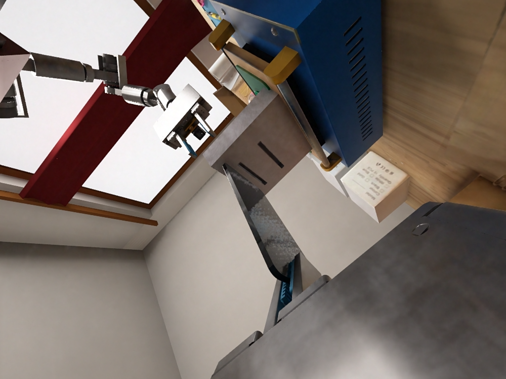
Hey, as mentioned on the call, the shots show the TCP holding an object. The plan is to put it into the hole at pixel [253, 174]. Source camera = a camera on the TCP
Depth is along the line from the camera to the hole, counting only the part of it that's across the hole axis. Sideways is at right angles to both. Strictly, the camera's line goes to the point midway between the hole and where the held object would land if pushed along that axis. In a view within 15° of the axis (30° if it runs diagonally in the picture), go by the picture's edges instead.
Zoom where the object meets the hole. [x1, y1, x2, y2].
[150, 80, 340, 270]
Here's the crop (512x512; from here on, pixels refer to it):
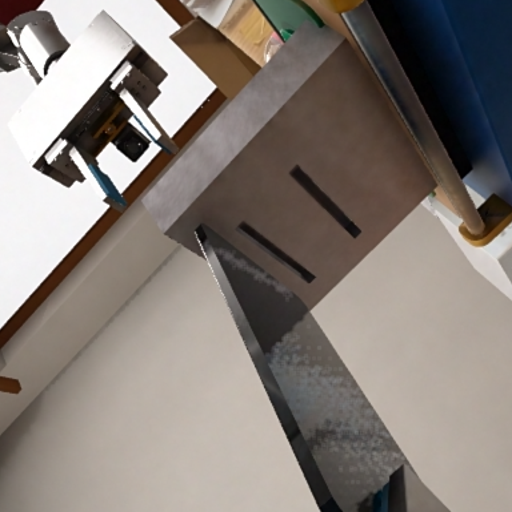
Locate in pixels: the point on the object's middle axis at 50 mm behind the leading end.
[283, 322]
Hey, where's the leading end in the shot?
[250, 265]
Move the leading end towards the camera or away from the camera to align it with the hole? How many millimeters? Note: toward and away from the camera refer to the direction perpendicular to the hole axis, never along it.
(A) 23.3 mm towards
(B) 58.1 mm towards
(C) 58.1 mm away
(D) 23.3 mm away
D
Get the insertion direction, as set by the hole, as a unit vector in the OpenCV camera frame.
[-0.49, -0.63, 0.60]
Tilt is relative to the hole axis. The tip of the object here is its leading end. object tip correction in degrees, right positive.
-3.8
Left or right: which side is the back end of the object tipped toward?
Left
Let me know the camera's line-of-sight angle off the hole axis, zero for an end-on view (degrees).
50.4°
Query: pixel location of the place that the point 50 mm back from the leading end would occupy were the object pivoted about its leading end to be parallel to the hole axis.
[304, 334]
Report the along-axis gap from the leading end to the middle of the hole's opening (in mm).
12.8 mm
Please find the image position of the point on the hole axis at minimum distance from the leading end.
[291, 270]
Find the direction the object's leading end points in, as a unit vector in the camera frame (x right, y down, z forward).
[-0.31, -0.51, 0.80]
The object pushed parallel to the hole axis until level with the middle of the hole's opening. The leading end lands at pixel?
[238, 250]
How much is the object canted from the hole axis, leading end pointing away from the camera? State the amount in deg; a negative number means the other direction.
16.8
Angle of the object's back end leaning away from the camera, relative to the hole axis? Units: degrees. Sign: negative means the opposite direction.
-16.8
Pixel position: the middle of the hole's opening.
[279, 255]
